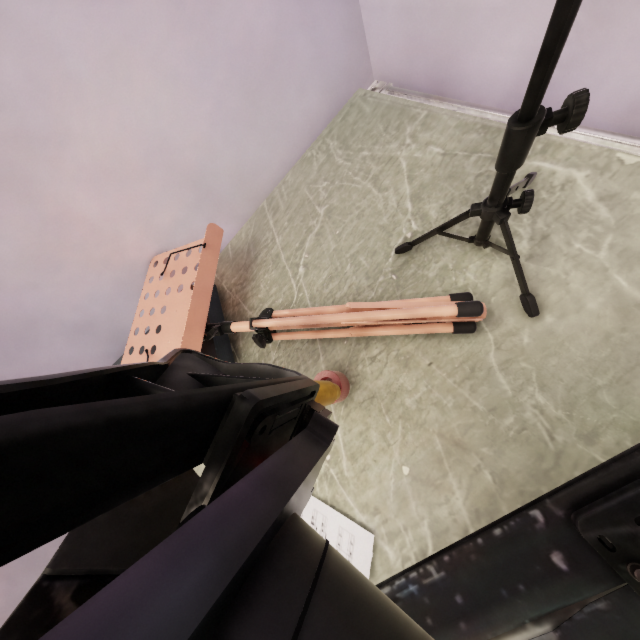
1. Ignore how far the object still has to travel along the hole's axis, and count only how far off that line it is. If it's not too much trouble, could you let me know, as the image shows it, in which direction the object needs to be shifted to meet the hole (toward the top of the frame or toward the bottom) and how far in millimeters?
Toward the top of the frame, 7.3 mm
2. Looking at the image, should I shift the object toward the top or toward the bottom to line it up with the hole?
Shift it toward the top of the image.
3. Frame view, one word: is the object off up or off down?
down
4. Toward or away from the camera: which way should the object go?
Away from the camera
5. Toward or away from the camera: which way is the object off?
Toward the camera
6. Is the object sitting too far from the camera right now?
No
